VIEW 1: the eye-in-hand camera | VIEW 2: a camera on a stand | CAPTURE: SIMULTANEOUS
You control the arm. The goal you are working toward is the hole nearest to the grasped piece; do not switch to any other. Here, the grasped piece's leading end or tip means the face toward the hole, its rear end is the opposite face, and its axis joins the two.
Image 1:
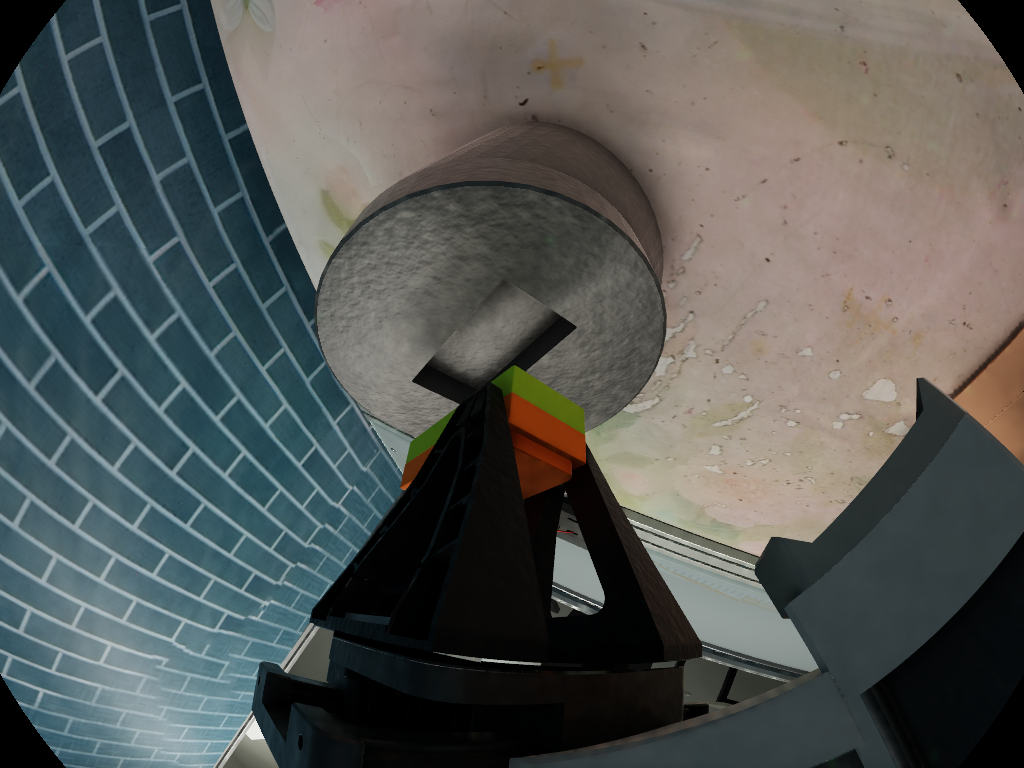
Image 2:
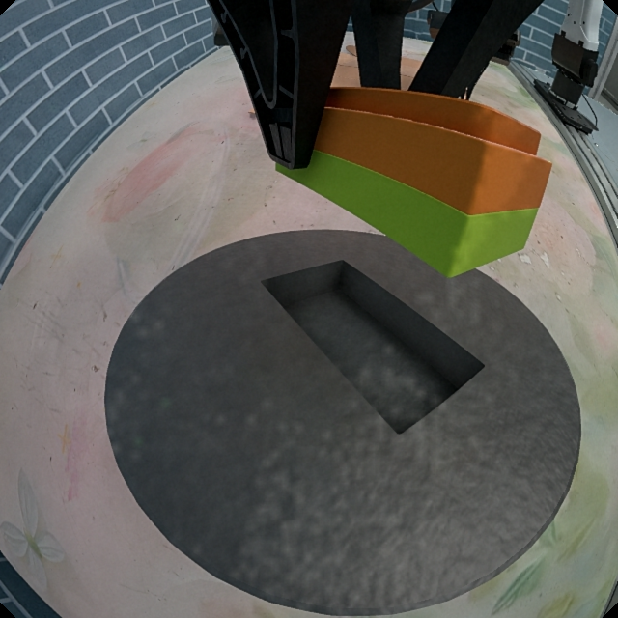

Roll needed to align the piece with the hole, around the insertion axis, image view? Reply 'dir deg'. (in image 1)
ccw 2
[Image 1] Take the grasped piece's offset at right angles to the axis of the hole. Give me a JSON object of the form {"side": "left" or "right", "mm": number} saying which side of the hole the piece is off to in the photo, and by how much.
{"side": "right", "mm": 1.8}
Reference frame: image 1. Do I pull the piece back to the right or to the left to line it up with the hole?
left
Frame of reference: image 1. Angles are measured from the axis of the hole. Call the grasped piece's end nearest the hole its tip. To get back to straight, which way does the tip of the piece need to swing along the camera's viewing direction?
Away from the camera
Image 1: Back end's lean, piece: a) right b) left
b
